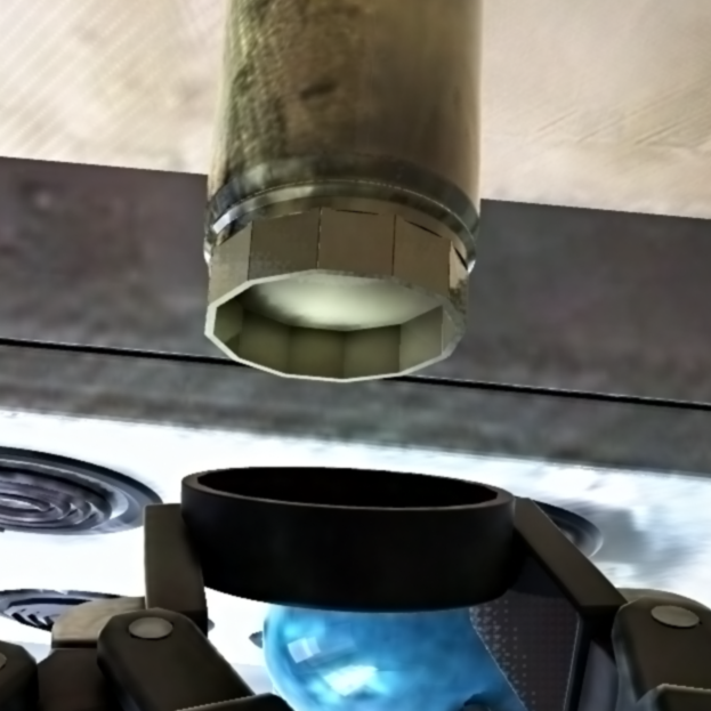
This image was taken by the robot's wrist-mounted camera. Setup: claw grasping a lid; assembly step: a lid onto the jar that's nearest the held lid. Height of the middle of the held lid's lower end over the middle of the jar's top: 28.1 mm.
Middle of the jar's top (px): [331, 331]
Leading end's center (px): [343, 484]
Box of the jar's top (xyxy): [203, 270, 463, 381]
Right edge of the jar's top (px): [465, 335]
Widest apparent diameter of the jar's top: 260 px
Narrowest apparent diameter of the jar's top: 111 px
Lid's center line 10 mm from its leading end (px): [340, 552]
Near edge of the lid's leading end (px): [344, 508]
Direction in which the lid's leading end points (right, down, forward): [0.03, -0.99, -0.15]
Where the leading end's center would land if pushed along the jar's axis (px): [353, 309]
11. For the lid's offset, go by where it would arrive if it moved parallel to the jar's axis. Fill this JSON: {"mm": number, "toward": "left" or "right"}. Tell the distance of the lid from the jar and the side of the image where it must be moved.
{"mm": 3, "toward": "left"}
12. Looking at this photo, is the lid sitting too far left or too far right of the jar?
It's sitting too far right.
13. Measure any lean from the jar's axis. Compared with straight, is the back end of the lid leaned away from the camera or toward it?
Away from the camera
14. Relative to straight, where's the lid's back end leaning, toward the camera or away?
It's leaning away from the camera.
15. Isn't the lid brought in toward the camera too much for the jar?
Yes
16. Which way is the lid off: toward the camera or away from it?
Toward the camera, 8 mm.
